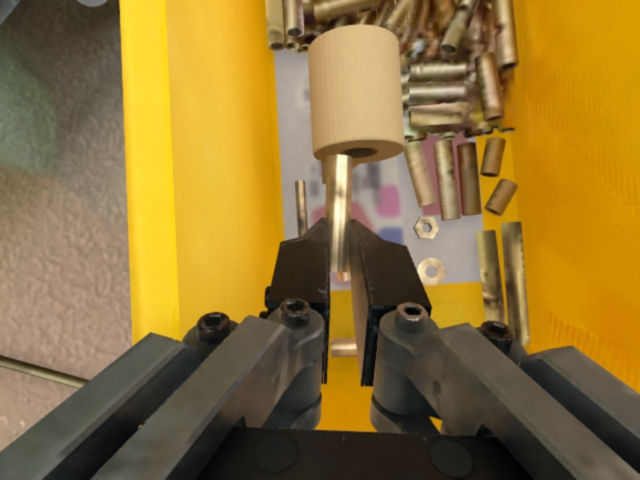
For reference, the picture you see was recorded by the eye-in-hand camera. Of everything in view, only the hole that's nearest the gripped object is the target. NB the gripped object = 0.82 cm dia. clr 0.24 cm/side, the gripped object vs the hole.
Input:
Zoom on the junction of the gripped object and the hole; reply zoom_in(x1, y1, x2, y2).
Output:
zoom_in(240, 110, 400, 270)
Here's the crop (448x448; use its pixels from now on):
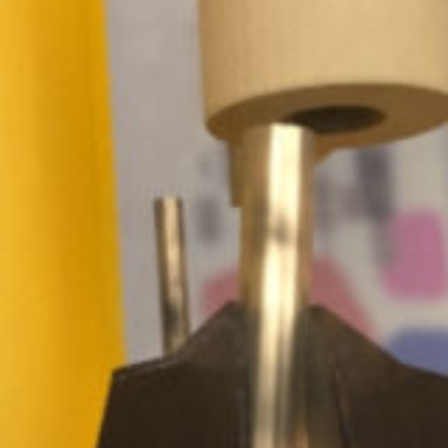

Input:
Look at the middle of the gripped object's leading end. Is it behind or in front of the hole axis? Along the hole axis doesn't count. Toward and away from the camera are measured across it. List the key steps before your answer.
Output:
Leading end at (279, 134), hole at (331, 120)
Gap along the axis ≈ 2.4 mm
Pushed straight in, it lands at (278, 114)
Its miss has a component of 10.6 px toward the viewer
Scale that way ≈ 2.24 px/mm
Offset = 10.6 / 2.24 = 4.7 mm
So: In front

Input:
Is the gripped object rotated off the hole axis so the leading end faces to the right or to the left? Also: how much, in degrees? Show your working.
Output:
Leading end at (279, 134)
30 mm back along its center line: (272, 391)
If it were straight, that would be at (293, 391)
The difference has a component of 20.6 px to the left
At about 8.71 px/mm, that's 20.6 / 8.71 = 2.4 mm
Its back end leans asin(2.4 / 30) = 5° that way, so its leading end points to the right
So: 5° right

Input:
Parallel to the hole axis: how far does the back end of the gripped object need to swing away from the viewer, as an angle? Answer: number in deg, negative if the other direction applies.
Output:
1

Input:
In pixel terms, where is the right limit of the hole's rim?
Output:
(387, 116)

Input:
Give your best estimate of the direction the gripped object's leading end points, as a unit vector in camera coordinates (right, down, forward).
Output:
[0.03, -1.00, 0.06]

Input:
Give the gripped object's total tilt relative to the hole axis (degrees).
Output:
5

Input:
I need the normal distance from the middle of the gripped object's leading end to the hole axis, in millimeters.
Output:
7.9
